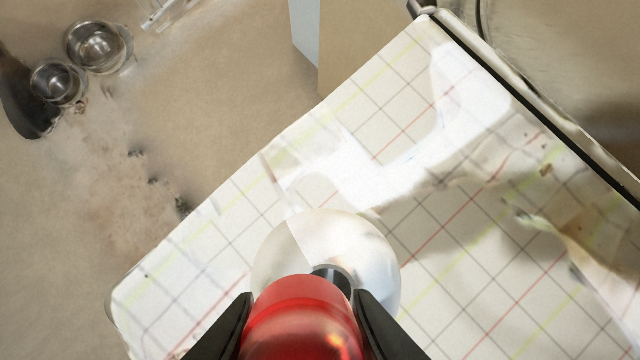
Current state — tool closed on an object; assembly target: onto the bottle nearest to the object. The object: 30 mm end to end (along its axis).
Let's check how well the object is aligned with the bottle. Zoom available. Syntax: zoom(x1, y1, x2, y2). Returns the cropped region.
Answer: zoom(220, 180, 400, 360)
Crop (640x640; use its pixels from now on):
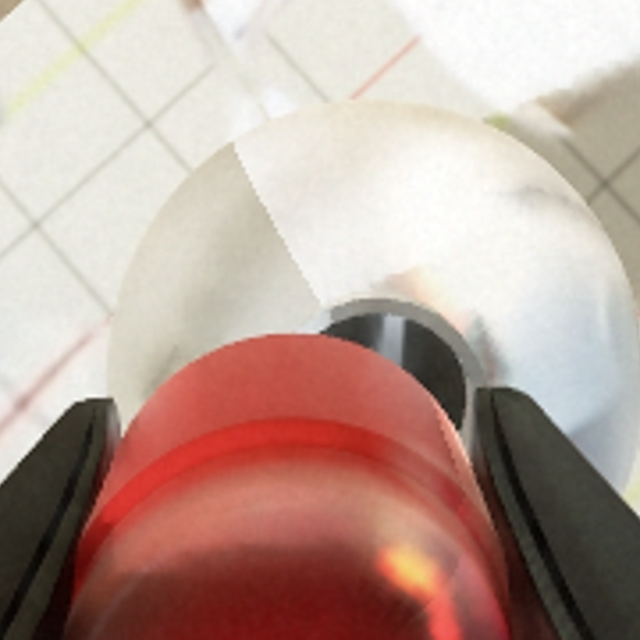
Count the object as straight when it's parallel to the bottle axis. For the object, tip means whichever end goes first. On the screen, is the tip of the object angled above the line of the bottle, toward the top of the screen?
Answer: Yes
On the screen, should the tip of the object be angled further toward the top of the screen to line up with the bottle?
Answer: No
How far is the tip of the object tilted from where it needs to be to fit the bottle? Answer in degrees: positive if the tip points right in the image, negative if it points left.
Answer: -3°
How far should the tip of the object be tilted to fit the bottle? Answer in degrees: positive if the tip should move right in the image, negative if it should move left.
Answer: +3°
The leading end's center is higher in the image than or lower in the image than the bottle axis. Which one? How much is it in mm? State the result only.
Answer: Lower, 4 mm
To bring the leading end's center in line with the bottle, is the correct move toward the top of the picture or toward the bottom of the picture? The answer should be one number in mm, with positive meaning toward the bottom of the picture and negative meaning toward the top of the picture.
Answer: -4
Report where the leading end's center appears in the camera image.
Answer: (290, 510)
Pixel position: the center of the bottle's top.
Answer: (377, 415)
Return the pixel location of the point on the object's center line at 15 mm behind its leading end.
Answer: (289, 603)
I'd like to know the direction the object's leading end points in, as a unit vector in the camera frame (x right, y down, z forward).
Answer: [-0.05, 0.02, 1.00]
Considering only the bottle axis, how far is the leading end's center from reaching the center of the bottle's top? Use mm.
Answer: Hard to tell when looking along the axis: roughly 17 to 31 mm. A look from the side would help.
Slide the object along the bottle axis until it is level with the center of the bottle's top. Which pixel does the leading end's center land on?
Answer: (307, 453)
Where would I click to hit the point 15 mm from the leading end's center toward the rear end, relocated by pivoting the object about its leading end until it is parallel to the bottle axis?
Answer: (275, 562)
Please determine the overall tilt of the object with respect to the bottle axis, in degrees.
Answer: 10°
